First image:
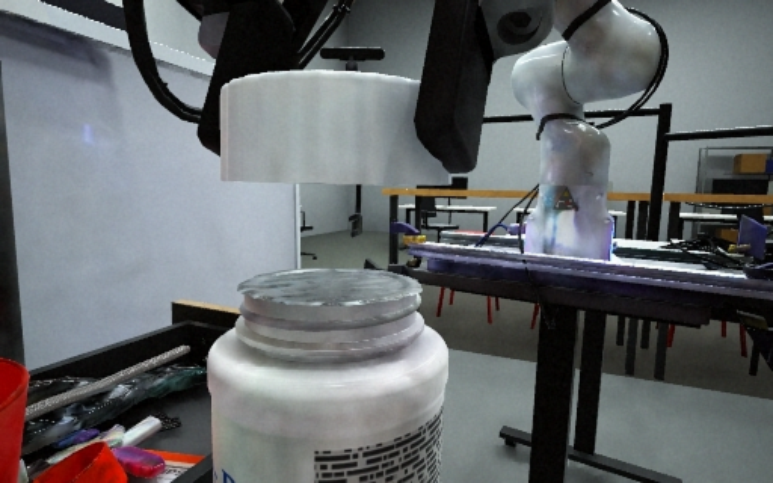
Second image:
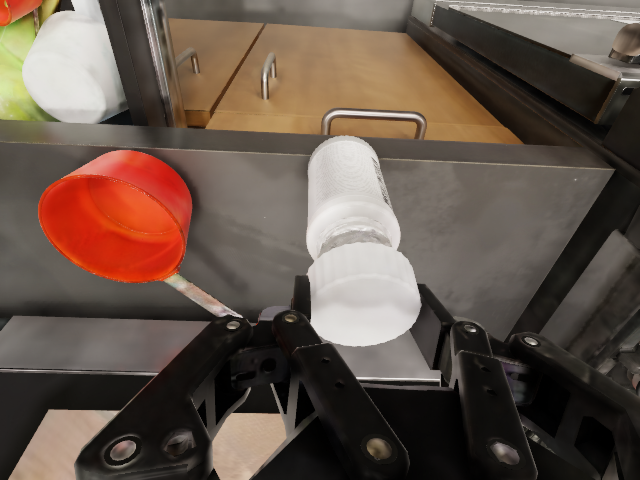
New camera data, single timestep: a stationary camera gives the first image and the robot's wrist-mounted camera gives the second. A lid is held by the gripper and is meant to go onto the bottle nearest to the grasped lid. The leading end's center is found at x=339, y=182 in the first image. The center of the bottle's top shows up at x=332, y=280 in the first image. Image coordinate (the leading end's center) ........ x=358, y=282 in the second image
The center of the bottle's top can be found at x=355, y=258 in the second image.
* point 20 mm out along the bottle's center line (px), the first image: x=332, y=191
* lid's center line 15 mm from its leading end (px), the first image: x=339, y=115
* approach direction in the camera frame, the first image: [-0.02, 0.99, 0.12]
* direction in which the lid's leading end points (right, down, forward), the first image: [-0.02, 0.99, 0.14]
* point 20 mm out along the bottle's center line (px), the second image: x=359, y=286
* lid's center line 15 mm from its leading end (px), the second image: x=362, y=307
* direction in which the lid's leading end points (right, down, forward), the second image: [-0.02, -0.66, 0.75]
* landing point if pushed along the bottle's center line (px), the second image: x=354, y=251
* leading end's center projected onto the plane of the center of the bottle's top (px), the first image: x=338, y=276
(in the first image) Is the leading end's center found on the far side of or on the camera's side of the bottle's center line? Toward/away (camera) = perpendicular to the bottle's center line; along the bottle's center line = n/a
far side
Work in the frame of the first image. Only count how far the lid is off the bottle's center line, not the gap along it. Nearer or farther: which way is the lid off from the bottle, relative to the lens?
Farther
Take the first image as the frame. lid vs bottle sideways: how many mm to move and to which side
1.4 mm, left
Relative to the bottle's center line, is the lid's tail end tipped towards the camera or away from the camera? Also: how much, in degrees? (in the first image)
towards, 1.5°
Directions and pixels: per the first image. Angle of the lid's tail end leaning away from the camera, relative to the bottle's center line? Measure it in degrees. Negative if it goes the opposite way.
-1.5
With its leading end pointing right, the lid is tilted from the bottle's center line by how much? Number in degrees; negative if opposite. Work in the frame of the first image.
0.2
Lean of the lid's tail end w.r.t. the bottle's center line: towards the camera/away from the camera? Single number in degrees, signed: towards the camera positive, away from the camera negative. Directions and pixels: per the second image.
-1.5
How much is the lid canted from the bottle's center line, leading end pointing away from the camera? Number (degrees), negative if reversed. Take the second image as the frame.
-1.5
